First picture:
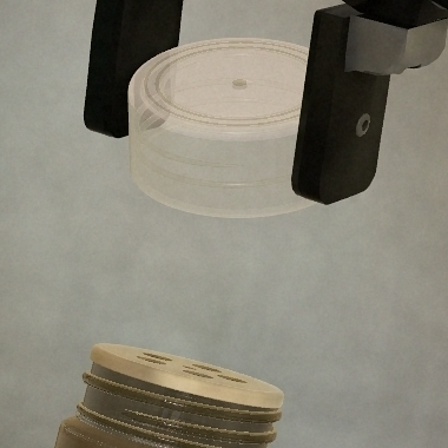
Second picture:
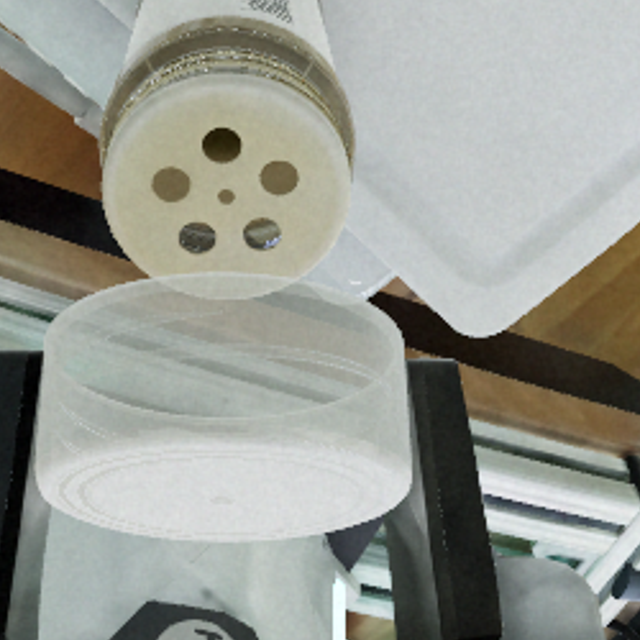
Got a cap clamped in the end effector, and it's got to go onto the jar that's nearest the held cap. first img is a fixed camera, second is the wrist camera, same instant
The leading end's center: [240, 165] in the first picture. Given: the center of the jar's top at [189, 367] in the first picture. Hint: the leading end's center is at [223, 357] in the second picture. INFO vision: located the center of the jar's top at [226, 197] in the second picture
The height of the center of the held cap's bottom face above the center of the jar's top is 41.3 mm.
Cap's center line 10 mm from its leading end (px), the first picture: [239, 120]
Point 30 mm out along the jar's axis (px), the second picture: [226, 305]
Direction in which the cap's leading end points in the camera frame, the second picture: [0.03, -0.84, 0.55]
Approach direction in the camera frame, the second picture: [0.04, -0.46, 0.89]
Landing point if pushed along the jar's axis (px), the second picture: [225, 198]
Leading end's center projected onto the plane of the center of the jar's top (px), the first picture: [188, 366]
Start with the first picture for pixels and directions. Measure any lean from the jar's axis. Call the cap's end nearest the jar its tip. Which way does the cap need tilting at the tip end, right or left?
Left
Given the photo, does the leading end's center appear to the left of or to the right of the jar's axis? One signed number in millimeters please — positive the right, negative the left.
-0.2
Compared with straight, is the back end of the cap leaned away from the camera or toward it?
Toward the camera
